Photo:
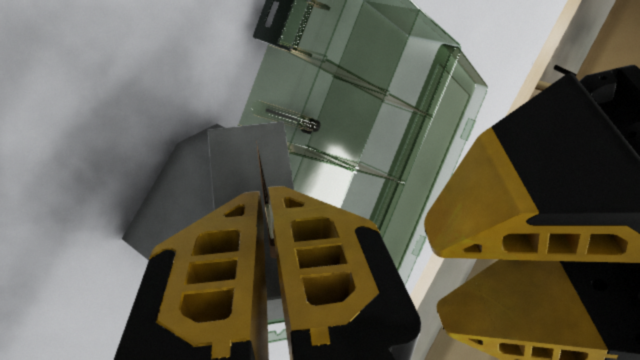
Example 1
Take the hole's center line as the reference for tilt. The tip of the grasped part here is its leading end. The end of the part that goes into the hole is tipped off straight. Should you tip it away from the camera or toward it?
toward
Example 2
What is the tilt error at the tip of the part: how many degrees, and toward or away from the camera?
14° away from the camera
